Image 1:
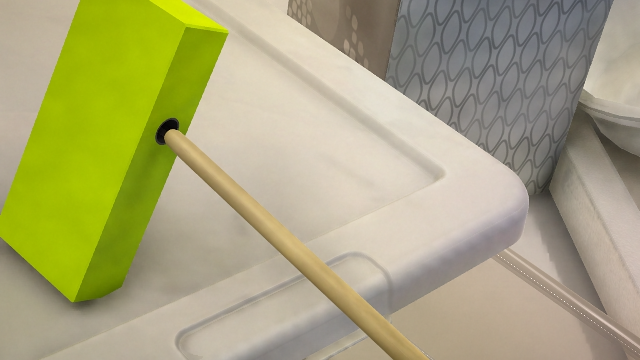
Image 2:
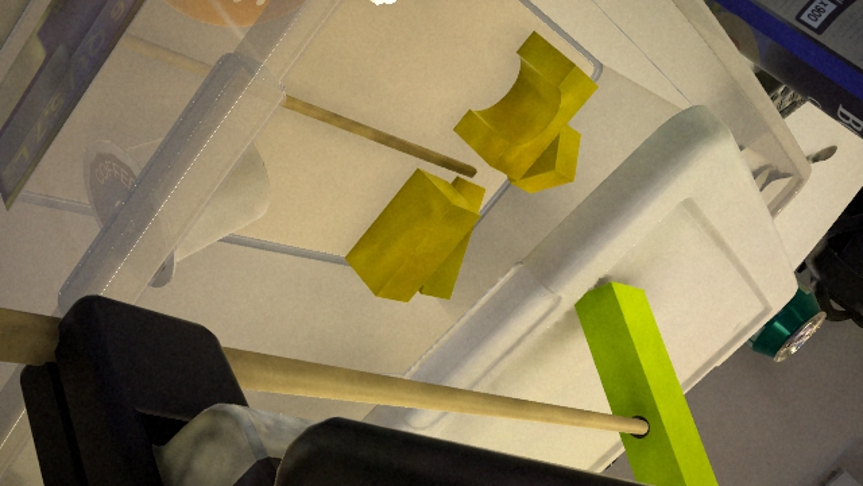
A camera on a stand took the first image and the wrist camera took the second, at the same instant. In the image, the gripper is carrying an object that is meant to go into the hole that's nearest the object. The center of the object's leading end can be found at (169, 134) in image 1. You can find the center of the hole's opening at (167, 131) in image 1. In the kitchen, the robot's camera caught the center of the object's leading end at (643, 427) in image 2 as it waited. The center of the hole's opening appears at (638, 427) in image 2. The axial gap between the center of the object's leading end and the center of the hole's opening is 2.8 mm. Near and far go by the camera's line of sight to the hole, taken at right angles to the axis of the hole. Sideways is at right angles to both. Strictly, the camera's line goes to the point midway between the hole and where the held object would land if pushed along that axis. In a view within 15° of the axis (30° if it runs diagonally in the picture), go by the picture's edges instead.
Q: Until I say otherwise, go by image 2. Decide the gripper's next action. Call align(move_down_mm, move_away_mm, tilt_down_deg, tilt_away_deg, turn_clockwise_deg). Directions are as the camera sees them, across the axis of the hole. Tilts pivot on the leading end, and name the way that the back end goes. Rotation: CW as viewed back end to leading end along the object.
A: align(-0.3, 2.4, 6, 0, 0)
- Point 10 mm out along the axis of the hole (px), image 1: (196, 152)
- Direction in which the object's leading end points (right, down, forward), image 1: [-0.68, -0.59, 0.44]
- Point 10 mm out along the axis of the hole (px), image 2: (627, 428)
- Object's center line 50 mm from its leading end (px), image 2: (575, 417)
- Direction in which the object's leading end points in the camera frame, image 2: [0.56, 0.23, 0.80]
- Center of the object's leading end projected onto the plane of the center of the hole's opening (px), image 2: (646, 426)
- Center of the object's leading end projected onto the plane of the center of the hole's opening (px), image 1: (161, 128)
